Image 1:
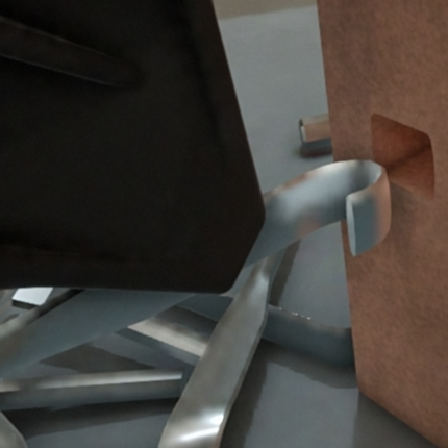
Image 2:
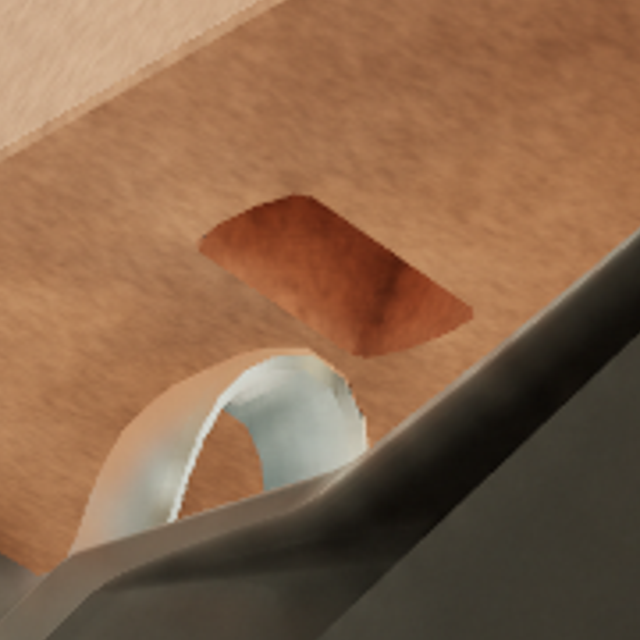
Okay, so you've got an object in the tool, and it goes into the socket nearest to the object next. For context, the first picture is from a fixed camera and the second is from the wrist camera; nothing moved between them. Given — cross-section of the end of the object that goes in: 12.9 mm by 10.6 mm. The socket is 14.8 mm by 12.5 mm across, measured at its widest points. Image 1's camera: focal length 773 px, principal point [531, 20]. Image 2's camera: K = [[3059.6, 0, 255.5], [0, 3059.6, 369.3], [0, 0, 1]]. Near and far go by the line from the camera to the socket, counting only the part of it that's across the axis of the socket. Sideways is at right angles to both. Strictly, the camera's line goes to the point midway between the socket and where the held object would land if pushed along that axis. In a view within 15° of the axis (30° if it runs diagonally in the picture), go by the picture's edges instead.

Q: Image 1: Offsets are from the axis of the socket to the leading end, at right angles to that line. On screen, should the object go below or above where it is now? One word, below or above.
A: above
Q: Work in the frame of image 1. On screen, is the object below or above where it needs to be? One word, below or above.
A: below
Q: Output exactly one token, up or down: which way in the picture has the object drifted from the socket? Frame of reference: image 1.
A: down
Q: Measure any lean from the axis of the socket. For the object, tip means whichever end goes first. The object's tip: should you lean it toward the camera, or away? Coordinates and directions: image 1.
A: away
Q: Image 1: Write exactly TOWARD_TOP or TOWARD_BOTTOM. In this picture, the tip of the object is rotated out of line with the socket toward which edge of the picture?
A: TOWARD_BOTTOM
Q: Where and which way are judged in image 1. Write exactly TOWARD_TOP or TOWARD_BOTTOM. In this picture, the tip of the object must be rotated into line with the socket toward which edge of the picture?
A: TOWARD_TOP
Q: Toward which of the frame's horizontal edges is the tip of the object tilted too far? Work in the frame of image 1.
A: Toward the bottom edge
